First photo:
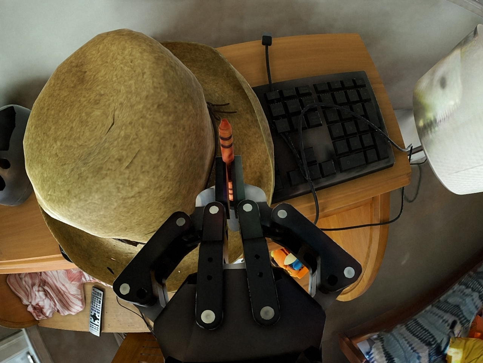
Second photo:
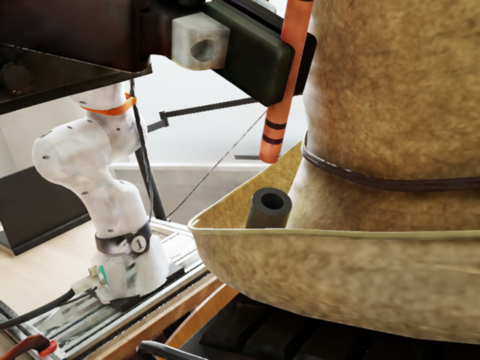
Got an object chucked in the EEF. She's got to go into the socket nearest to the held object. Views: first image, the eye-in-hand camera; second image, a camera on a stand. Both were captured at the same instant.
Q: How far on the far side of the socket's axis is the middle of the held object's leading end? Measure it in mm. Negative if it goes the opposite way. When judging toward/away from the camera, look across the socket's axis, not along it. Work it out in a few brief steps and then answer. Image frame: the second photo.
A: The second photo: leading end at (268, 158), socket at (272, 201)
The first photo: leading end at (232, 197), socket at (233, 202)
Let g be the gap along the axis, d the offset away from the second photo's camera, and s the offset to the right in the second photo
s ≈ -5.6 mm
In the second photo it looks 15.2 mm out along the axis: 0.73 g + 0.68 d + 0.01 s = 15.2
In the first photo it looks 4.4 mm out along the axis: 0.56 g - 0.45 d + 0.7 s = 4.4
Solving: g = 17.7 mm, d = 3.5 mm
Final answer: 3.5

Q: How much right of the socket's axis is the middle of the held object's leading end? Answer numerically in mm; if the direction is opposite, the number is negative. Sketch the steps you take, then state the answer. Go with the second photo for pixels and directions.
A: Leading end at (268, 158), socket at (272, 201)
Gap along the axis ≈ 17.8 mm
Pushed straight in, it lands at (260, 192)
Its miss has a component of 14.0 px left
Scale that way ≈ 2.51 px/mm
Offset = 14.0 / 2.51 = 5.6 mm
Final answer: -5.6

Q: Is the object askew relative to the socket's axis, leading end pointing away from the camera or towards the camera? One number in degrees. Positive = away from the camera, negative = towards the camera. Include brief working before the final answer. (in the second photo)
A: Leading end at (268, 158)
50 mm back along its center line: (294, 31)
If it were straight, that would be at (298, 34)
The difference has a component of 1.6 px away from the camera
At about 1.35 px/mm, that's 1.6 / 1.35 = 1.2 mm
Its tail end leans asin(1.2 / 50) = 1° that way, so its leading end points towards the camera
Final answer: -1
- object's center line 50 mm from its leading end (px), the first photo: (227, 155)
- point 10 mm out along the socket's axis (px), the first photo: (232, 196)
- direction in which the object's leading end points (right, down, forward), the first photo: [0.03, 0.60, 0.80]
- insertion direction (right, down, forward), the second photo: [-0.15, 0.73, 0.66]
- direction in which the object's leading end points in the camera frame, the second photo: [-0.12, 0.76, 0.64]
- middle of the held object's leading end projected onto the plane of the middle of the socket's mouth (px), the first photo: (233, 208)

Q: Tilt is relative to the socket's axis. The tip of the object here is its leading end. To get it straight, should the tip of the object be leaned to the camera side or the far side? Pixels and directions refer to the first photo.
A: Lean it 2° to the camera side.

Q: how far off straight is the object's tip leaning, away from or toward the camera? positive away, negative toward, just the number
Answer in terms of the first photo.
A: +2°
